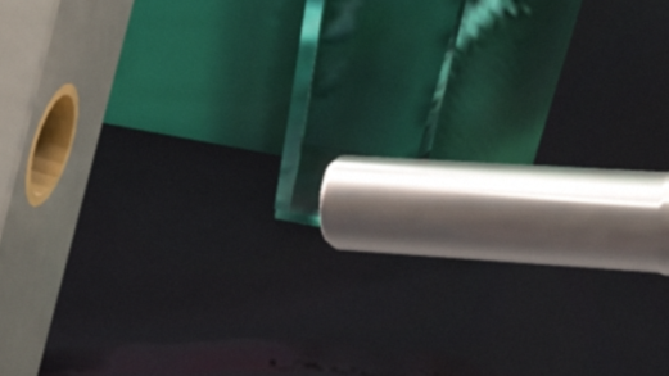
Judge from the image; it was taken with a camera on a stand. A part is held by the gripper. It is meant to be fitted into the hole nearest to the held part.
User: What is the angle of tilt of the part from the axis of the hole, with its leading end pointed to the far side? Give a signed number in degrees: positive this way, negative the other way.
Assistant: 13
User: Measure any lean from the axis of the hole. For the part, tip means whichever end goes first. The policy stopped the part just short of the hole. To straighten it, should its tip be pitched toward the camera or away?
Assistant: Its tip should be pitched toward the camera.
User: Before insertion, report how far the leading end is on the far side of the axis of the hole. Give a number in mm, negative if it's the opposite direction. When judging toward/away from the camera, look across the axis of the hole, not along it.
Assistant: -0.5
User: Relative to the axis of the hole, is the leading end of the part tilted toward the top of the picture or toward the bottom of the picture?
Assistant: down
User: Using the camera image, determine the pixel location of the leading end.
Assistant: (332, 201)
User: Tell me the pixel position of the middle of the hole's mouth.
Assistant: (52, 145)
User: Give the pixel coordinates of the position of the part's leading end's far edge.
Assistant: (346, 204)
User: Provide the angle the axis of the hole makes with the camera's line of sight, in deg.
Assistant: 73
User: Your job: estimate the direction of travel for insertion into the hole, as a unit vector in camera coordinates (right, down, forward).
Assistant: [-0.95, -0.29, 0.09]
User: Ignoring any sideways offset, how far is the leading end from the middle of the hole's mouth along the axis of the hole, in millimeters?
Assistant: 30.9 mm
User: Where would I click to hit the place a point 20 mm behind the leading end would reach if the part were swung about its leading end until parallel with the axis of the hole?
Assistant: (513, 256)
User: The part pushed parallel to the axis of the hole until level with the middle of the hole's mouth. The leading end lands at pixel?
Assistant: (59, 119)
